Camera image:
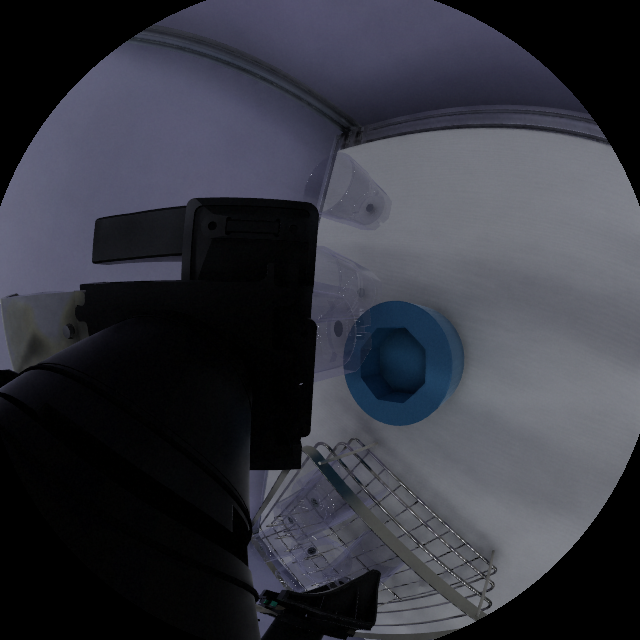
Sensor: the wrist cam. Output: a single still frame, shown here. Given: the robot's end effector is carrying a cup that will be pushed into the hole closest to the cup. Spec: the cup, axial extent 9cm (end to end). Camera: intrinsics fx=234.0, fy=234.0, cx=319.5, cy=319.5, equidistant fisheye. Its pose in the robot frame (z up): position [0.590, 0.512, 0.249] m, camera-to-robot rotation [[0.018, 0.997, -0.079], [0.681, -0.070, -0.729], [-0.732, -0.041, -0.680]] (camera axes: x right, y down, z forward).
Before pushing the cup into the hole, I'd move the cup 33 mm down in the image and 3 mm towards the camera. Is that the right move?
Not yet. Swing the cup's tail end 15 deg towards the camera, pivoting on its leading end. Then make that move, and guide it straight in.
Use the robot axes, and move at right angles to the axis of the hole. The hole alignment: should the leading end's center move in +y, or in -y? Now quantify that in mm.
+y, 6 mm
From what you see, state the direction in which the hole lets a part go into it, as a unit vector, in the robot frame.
[0.00, 0.00, -1.00]
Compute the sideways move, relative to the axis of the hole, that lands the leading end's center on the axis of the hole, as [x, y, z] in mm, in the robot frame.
[32.9, 5.6, 0.0]
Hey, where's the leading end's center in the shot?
[346, 330]
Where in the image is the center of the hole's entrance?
[390, 364]
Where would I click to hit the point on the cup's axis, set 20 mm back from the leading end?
[323, 331]
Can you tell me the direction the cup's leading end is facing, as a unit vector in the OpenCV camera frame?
[0.89, 0.00, 0.46]
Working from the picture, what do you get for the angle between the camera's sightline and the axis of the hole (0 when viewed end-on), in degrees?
31 deg
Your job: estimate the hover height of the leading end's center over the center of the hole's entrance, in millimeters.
59 mm
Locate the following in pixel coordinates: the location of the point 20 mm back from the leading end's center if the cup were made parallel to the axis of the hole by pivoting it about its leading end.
[327, 330]
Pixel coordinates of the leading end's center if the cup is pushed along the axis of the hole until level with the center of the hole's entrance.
[385, 331]
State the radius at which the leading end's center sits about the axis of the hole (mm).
33 mm
